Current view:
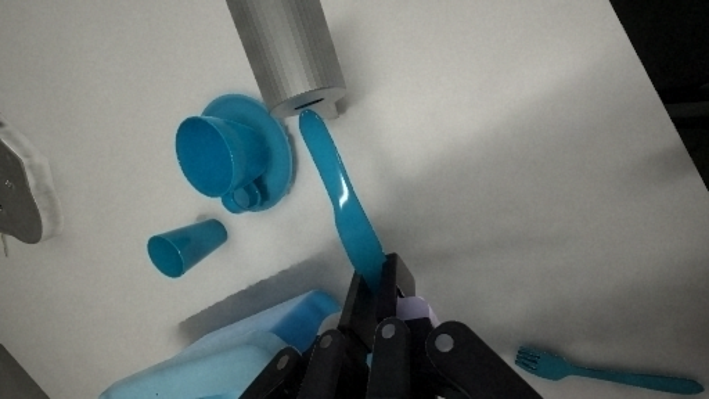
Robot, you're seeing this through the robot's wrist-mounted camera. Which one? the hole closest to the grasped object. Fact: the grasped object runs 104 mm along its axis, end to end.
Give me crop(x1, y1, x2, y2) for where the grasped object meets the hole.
crop(220, 90, 360, 230)
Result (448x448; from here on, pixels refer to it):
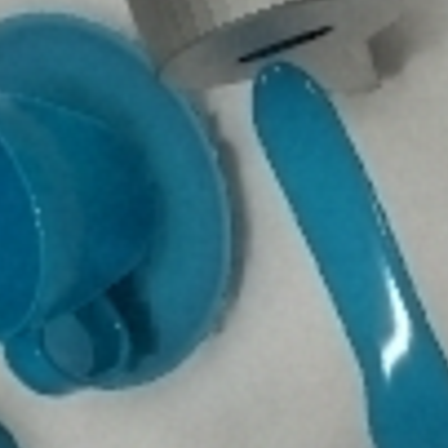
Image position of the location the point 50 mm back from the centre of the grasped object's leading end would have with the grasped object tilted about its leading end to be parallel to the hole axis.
[385, 394]
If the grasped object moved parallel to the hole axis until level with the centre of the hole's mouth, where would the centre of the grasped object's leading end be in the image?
[265, 51]
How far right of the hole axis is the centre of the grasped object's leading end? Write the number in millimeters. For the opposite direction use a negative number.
-2.9
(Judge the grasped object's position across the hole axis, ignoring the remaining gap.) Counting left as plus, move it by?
-2.9 mm
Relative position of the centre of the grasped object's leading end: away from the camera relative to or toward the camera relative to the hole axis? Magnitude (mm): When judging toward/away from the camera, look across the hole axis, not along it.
Can't tell exactly from this view: probably between 8.0 mm toward and 3.0 mm away. I'd look again from closer, or from another side.
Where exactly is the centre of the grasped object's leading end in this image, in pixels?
[270, 65]
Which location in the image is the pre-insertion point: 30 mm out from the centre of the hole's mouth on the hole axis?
[355, 251]
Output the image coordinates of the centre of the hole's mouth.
[285, 45]
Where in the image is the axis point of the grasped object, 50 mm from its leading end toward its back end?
[414, 389]
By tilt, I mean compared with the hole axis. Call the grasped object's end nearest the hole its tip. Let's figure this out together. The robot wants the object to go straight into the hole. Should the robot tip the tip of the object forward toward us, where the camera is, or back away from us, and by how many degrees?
Forward toward us, 6 degrees.
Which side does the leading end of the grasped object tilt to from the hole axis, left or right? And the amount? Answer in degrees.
left, 5°
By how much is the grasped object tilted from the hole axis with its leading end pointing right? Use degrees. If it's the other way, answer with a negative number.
-5
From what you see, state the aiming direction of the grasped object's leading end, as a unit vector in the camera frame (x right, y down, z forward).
[-0.40, -0.91, -0.11]
